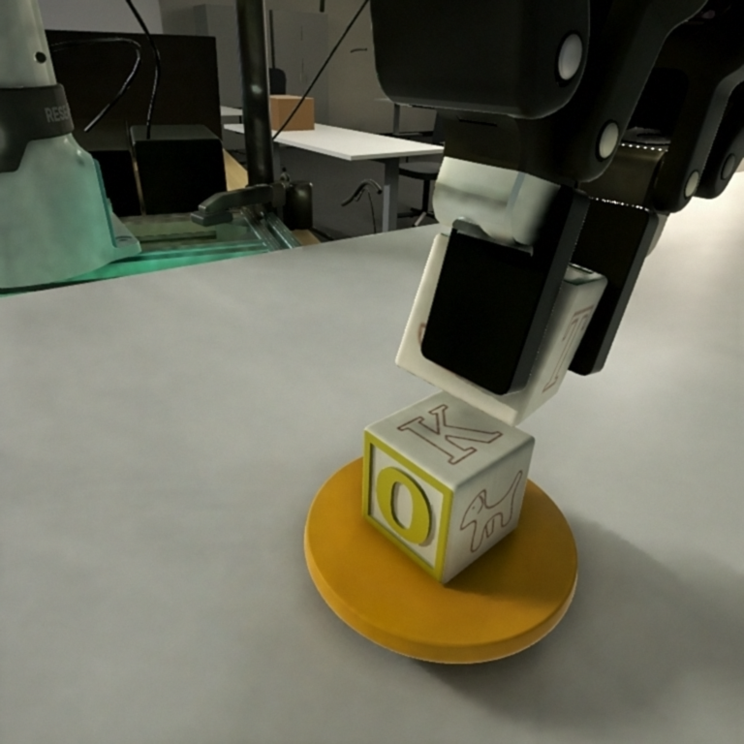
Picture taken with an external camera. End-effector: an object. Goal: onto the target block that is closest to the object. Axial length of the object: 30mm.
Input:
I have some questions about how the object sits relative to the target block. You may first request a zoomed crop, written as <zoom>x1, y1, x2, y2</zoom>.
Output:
<zoom>330, 260, 650, 580</zoom>
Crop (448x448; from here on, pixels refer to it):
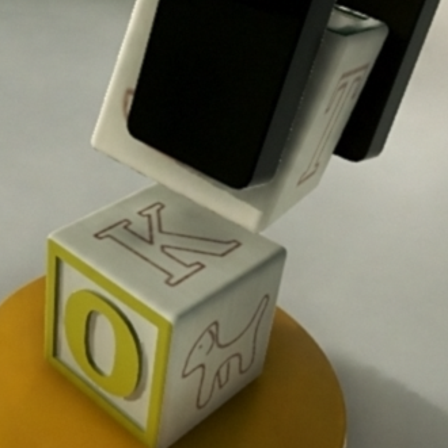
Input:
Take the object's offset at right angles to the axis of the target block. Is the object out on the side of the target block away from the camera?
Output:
Yes
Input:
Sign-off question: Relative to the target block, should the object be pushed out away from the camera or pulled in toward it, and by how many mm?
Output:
In toward the camera, 1.9 mm
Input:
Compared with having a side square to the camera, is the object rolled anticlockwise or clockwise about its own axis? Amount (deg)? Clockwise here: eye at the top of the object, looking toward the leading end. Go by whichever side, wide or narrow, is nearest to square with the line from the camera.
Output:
Clockwise, 16°
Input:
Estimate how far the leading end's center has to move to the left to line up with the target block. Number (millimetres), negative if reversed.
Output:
5.0
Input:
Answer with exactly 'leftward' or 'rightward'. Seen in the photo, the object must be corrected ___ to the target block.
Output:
leftward
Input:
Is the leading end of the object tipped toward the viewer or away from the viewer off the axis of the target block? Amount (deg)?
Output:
Toward, 8°
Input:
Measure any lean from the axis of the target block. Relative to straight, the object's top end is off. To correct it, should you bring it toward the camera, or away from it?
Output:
toward
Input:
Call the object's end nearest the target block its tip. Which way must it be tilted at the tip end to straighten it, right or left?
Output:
right
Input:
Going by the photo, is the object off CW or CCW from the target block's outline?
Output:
It's off 13° CCW.
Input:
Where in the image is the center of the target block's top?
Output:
(167, 239)
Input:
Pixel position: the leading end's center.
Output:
(206, 170)
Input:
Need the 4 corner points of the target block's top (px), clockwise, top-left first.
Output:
(43, 232), (161, 176), (292, 247), (175, 323)
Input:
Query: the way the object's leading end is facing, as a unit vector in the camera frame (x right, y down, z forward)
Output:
[-0.27, 0.88, 0.39]
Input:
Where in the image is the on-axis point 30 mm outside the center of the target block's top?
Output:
(186, 81)
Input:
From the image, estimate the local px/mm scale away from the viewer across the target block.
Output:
3.3
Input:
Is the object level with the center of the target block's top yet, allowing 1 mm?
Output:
No
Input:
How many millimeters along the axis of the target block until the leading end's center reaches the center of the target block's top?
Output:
13.7 mm
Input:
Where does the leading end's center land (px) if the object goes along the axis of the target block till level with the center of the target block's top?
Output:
(197, 237)
